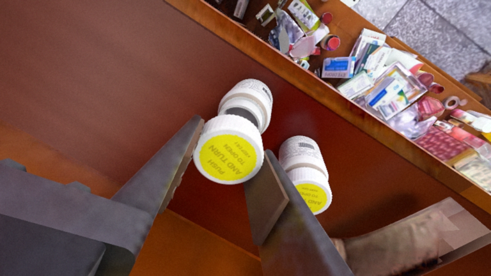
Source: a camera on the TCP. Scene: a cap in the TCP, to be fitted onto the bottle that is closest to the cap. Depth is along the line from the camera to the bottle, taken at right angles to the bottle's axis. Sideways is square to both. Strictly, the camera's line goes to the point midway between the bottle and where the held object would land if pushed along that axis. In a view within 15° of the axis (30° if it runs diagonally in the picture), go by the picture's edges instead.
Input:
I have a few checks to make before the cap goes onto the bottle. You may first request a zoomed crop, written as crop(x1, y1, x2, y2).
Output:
crop(160, 70, 270, 180)
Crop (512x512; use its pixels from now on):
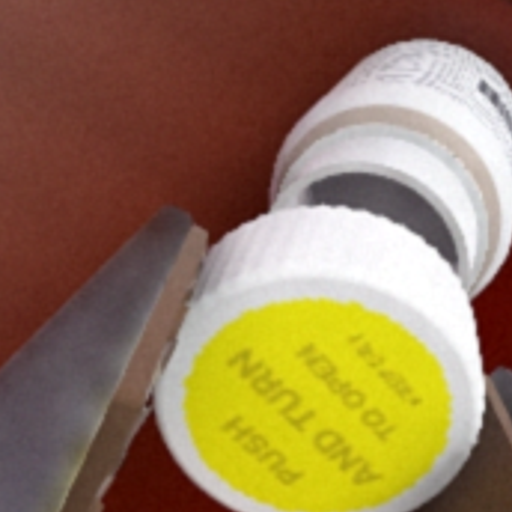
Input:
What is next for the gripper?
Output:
Tilt the cap's tail end 10° left, pivoting on its leading end. Shift the cap 2 mm toward the camera. Then slide it straight on.
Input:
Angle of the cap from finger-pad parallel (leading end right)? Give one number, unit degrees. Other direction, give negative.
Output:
0
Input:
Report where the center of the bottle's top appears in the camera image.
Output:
(363, 265)
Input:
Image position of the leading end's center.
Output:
(326, 343)
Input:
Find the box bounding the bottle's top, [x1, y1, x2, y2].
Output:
[261, 160, 469, 358]
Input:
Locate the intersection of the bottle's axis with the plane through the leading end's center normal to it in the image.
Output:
(329, 331)
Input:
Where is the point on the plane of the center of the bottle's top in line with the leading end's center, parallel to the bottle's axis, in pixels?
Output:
(360, 275)
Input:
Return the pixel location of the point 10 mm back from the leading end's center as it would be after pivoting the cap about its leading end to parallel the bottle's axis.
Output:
(306, 383)
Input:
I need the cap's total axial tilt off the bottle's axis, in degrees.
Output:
10
